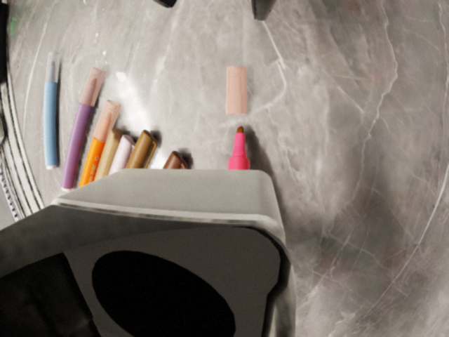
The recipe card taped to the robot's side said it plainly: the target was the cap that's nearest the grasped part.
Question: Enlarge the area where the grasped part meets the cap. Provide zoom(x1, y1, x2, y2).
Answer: zoom(200, 90, 300, 190)
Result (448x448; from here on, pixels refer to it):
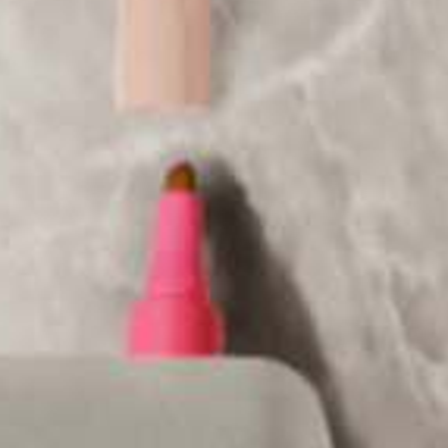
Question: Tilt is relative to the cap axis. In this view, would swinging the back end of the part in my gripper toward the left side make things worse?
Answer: Yes
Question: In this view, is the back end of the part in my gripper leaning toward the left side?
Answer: Yes
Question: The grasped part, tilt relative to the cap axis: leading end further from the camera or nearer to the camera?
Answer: further
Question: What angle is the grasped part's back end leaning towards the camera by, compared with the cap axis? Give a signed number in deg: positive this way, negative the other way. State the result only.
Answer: 28
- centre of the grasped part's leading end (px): (183, 161)
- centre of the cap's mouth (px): (161, 108)
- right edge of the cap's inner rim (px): (193, 109)
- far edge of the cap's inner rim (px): (161, 110)
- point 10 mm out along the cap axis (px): (160, 169)
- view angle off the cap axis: 87°
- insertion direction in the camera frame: [0.00, -0.98, -0.20]
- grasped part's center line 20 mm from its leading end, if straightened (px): (182, 280)
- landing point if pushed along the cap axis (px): (183, 109)
